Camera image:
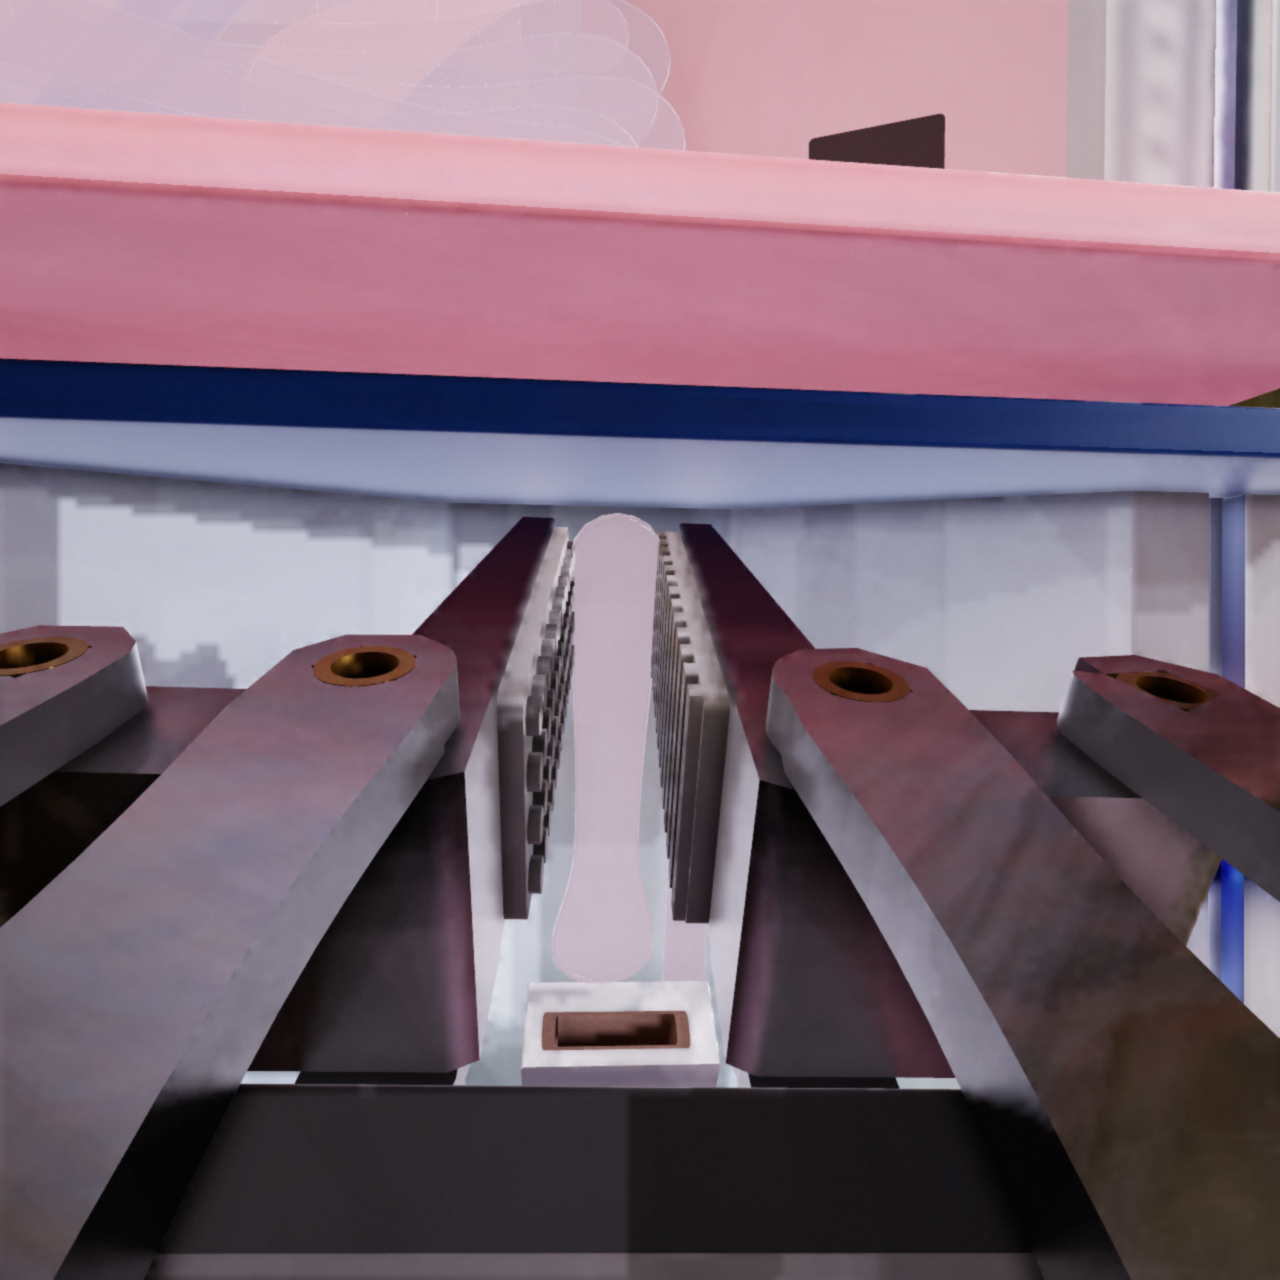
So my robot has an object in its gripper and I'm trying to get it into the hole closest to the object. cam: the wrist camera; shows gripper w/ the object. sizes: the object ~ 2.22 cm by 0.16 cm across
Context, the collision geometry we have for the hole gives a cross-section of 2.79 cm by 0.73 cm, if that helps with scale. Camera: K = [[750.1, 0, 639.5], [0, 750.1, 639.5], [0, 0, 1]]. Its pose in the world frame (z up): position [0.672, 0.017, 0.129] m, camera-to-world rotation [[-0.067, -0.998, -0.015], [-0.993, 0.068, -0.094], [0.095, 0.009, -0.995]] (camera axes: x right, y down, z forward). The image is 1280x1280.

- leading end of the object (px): (601, 981)
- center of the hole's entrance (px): (616, 1029)
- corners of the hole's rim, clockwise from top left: (555, 1015), (674, 1013), (677, 1044), (554, 1046)
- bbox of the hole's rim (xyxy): [554, 1013, 677, 1046]
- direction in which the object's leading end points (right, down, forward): [-0.05, 0.79, 0.61]
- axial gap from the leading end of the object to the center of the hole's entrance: 0.007 m
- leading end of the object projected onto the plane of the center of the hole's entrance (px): (600, 999)
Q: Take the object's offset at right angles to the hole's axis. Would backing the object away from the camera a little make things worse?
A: Yes
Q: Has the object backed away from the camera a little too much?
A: Yes
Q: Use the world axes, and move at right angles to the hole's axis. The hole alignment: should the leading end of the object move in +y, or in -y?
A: -y
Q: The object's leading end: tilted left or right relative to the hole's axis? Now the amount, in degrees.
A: 1 deg right
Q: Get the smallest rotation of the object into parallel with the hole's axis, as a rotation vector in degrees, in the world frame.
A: [1, 5, -1]
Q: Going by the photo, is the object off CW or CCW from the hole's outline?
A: It's off 2° CCW.
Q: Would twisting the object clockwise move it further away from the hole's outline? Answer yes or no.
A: No
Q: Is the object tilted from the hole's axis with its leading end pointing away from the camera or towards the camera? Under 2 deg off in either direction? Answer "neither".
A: away
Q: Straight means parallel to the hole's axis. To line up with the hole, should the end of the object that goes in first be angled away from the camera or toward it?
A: toward
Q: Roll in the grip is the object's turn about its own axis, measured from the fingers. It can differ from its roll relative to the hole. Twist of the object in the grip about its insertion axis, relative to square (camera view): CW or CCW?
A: CCW
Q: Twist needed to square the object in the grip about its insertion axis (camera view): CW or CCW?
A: CW
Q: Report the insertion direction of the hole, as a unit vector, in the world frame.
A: [-0.84, 0.08, -0.53]
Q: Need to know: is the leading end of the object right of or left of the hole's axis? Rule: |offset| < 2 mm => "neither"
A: left
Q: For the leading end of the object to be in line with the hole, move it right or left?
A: right
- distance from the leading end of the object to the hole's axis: 0.008 m
